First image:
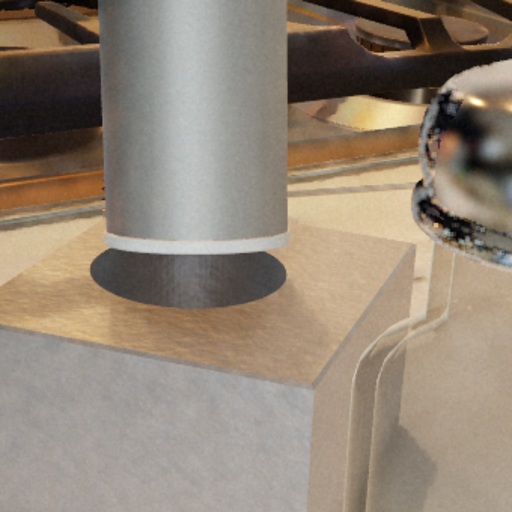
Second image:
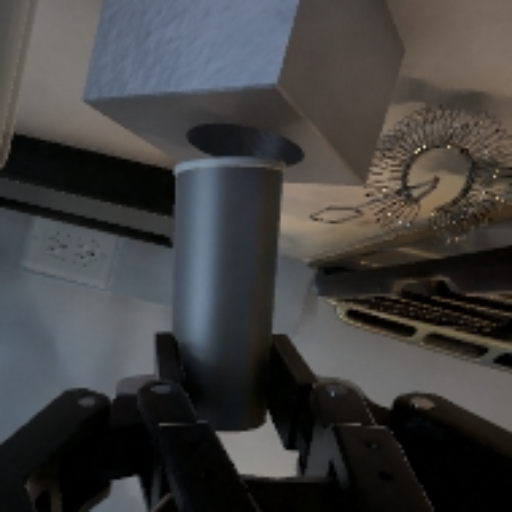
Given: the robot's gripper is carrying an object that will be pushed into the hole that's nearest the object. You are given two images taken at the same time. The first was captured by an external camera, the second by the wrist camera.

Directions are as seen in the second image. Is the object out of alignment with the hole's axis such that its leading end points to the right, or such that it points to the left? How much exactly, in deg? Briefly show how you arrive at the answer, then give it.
Leading end at (228, 166)
50 mm back along its center line: (220, 329)
If it were straight, that would be at (187, 326)
The difference has a component of 33.6 px to the right
At about 3.14 px/mm, that's 33.6 / 3.14 = 10.7 mm
Its back end leans asin(10.7 / 50) = 12° that way, so its leading end points to the left
=> left, 12°
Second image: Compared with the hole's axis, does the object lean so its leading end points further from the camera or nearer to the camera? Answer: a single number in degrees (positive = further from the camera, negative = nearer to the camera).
-6
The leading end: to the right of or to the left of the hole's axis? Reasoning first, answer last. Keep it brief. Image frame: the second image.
Leading end at (228, 166), hole at (243, 147)
Gap along the axis ≈ 6.3 mm
Pushed straight in, it lands at (234, 145)
Its miss has a component of 9.9 px to the left
Scale that way ≈ 3.33 px/mm
Offset = 9.9 / 3.33 = 3.0 mm
=> left
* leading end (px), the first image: (198, 242)
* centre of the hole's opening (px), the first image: (189, 269)
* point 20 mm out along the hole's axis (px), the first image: (190, 164)
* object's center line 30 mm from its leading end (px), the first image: (194, 72)
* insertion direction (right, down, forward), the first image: [-0.09, 0.90, 0.43]
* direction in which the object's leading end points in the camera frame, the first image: [-0.02, 0.98, 0.22]
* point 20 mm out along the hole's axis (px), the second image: (226, 213)
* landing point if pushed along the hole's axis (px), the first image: (197, 275)
